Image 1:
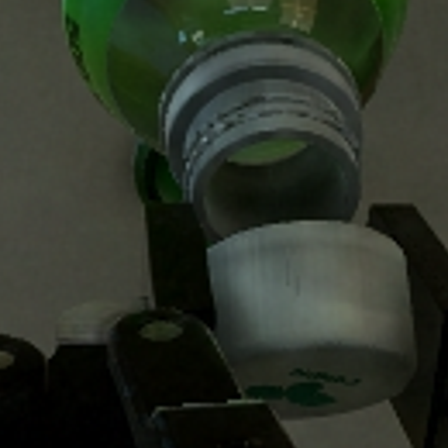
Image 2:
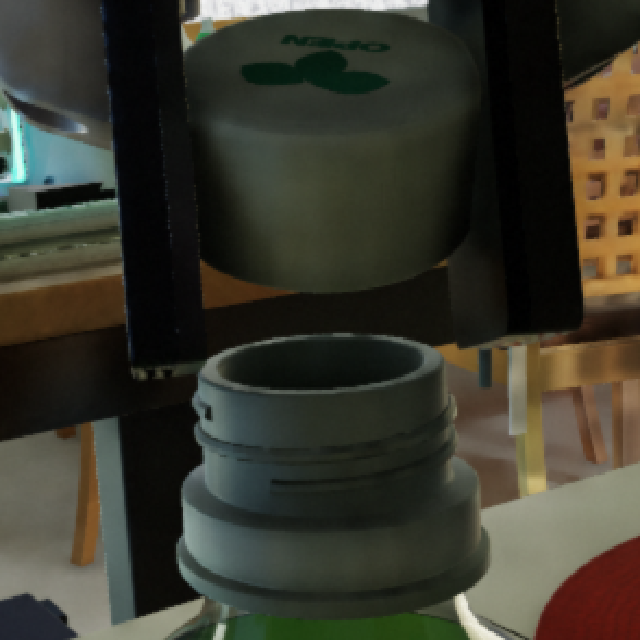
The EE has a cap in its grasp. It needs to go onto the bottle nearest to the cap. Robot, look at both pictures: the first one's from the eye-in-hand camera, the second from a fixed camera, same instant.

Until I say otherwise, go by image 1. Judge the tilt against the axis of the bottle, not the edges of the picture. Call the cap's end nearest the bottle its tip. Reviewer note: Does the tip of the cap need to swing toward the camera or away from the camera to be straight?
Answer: The tip needs to swing 21° away from the camera.
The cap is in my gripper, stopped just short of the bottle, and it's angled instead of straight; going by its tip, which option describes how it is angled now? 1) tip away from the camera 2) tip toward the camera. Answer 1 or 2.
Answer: 2
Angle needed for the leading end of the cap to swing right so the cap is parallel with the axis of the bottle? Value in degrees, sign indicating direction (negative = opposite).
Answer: -5
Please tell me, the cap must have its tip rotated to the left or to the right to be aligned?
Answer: To the left.
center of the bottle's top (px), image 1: (276, 198)
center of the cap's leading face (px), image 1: (296, 267)
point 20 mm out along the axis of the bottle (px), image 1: (294, 294)
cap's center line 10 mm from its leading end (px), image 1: (302, 336)
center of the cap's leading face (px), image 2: (320, 218)
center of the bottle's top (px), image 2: (319, 361)
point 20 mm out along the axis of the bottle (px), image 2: (308, 171)
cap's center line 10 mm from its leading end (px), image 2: (321, 130)
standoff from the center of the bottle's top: 15.0 mm
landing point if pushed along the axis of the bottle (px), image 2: (328, 360)
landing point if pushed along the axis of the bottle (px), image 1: (283, 197)
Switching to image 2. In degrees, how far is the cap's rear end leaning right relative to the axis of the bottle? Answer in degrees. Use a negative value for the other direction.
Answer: 3
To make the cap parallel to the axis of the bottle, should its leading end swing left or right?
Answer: right
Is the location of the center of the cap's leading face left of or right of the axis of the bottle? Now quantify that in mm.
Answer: right, 0.9 mm
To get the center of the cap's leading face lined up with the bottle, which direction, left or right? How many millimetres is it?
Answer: left, 0.9 mm
